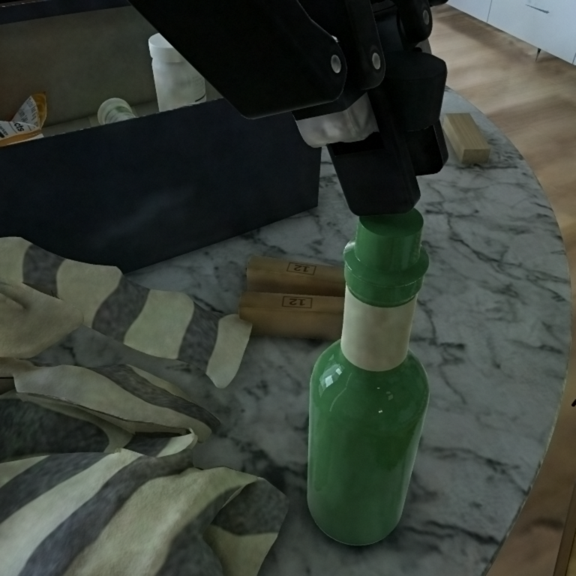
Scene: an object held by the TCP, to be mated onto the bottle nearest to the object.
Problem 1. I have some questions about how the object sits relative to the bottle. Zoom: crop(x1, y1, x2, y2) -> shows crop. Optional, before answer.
crop(290, 40, 560, 310)
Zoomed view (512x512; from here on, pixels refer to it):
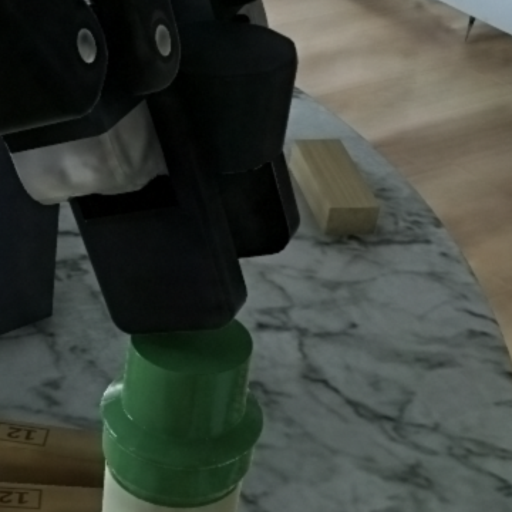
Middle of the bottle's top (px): (191, 338)
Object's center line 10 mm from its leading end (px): (215, 78)
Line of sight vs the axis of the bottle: 55°
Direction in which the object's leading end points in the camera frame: [0.02, 0.74, 0.67]
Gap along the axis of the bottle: 29.1 mm
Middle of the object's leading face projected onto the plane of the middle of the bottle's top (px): (188, 302)

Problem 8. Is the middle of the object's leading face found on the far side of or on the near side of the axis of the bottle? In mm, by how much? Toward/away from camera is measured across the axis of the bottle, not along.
10.6 mm to the far side

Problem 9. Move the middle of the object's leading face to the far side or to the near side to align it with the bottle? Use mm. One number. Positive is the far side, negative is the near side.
-10.6

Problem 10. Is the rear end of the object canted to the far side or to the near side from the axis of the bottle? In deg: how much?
0°

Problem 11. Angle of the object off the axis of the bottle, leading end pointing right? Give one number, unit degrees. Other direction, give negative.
1
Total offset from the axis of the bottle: 10.6 mm
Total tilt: 1°
